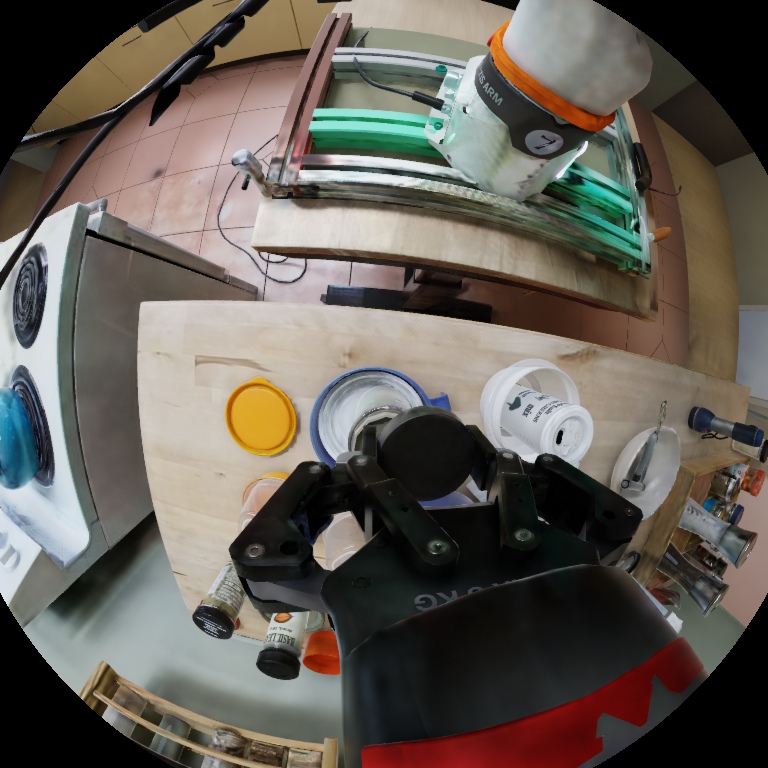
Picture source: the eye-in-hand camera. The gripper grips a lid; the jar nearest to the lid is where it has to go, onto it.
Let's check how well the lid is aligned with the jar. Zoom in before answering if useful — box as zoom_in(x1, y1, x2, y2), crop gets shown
zoom_in(310, 330, 510, 530)
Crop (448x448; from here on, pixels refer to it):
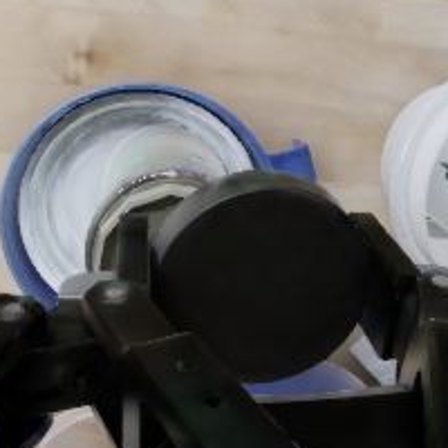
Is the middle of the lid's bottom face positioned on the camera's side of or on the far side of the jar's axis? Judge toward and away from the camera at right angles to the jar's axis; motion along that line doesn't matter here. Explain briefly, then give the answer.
Leading end at (255, 269), jar at (175, 269)
Gap along the axis ≈ 20.1 mm
Pushed straight on, it lands at (243, 242)
Its miss has a component of 7.0 px towards the camera
Scale that way ≈ 3.52 px/mm
Offset = 7.0 / 3.52 = 2.0 mm
=> camera's side
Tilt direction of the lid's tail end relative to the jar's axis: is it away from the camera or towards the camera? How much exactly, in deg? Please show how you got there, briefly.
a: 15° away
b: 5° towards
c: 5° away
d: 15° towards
If it were straight, the lid would be seen about 23° from end-on
It's seen about 28° from end-on
Its tail end leans 28 - 23 = 5° away from the camera, so its leading end points towards the camera
=> c
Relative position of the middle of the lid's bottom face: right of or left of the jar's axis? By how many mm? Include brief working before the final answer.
Leading end at (255, 269), jar at (175, 269)
Gap along the axis ≈ 20.1 mm
Pushed straight on, it lands at (243, 242)
Its miss has a component of 72.6 px right
Scale that way ≈ 3.79 px/mm
Offset = 72.6 / 3.79 = 19.2 mm
=> right, 19.2 mm
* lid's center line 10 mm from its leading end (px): (263, 288)
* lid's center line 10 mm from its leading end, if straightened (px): (262, 285)
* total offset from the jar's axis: 19.3 mm
